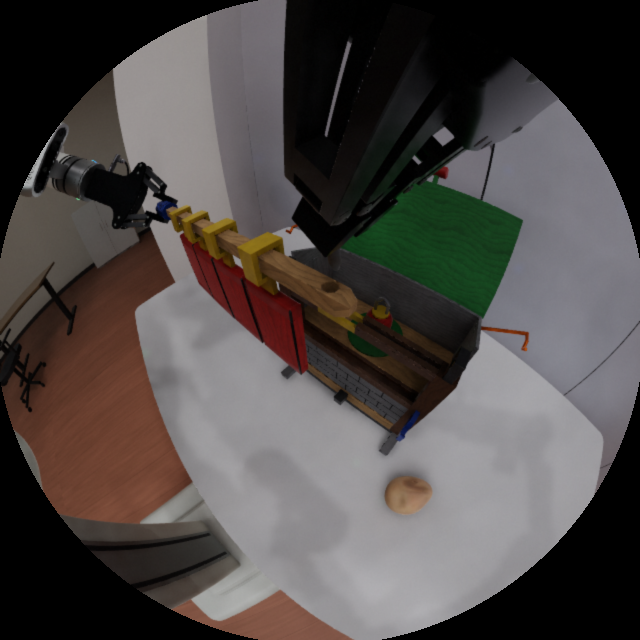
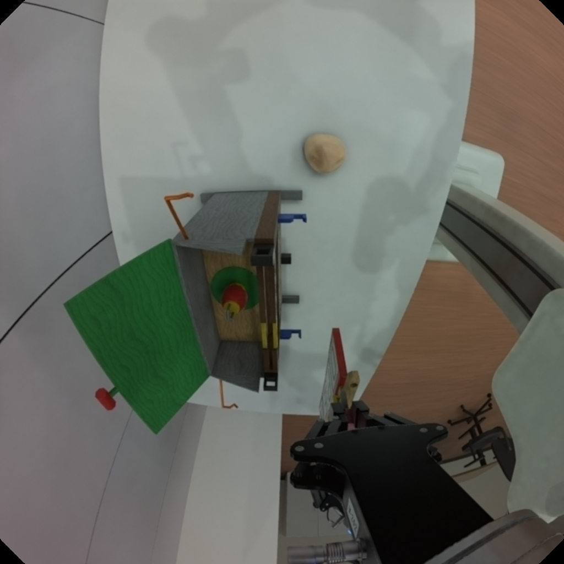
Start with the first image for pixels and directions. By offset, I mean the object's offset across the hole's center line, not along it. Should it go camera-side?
Yes.
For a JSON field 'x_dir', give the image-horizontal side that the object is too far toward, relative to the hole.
right
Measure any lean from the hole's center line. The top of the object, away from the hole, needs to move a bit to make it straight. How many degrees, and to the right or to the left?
8° to the right
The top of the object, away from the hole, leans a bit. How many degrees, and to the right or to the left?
8° to the left
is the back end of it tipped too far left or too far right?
left
